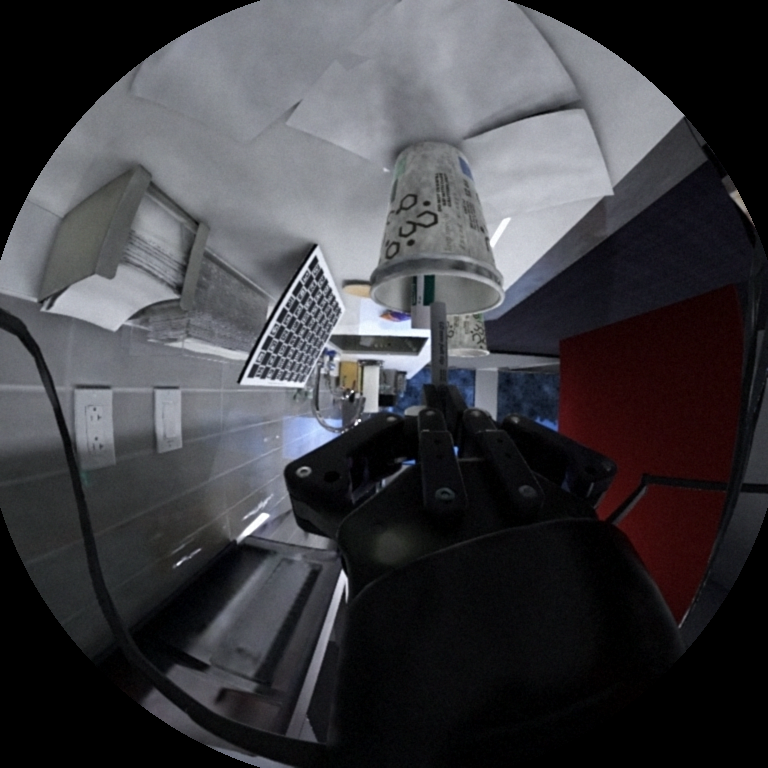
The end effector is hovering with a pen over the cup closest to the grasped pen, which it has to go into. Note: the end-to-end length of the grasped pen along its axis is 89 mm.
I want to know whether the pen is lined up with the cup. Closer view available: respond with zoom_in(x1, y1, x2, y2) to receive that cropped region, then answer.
zoom_in(320, 150, 570, 400)
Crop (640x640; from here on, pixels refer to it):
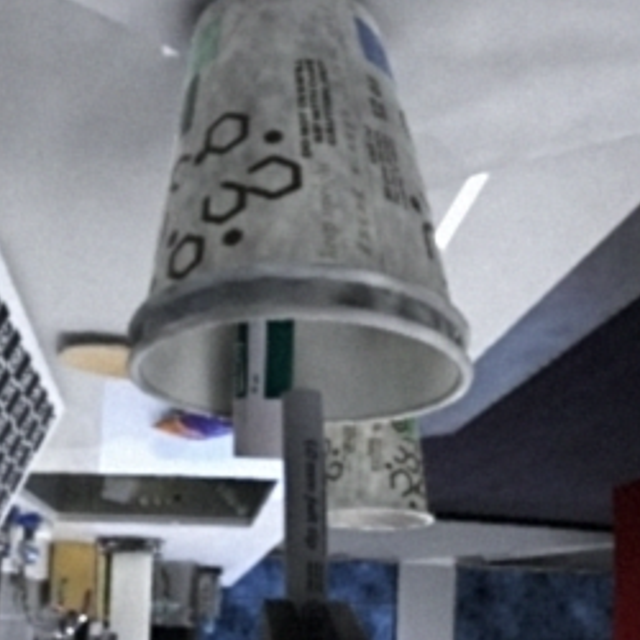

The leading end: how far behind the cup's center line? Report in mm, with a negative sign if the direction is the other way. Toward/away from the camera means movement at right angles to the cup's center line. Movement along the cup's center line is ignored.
0.2

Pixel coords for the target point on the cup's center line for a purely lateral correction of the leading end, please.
[299, 397]

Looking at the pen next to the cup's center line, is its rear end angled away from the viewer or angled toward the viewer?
Toward

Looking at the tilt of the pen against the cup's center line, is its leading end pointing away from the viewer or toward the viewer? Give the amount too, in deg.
Away, 9°

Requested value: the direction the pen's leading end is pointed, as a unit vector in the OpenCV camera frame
[0.04, -0.98, 0.18]

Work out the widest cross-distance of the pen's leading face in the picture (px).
42 px

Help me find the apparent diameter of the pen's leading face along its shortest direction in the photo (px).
19 px

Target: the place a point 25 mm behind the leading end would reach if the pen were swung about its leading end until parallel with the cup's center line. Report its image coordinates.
[301, 491]

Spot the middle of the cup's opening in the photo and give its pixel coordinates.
[299, 381]

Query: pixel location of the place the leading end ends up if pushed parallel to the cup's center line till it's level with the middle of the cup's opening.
[301, 382]

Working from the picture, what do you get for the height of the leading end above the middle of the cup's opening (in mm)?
4.3 mm

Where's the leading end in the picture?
[301, 397]
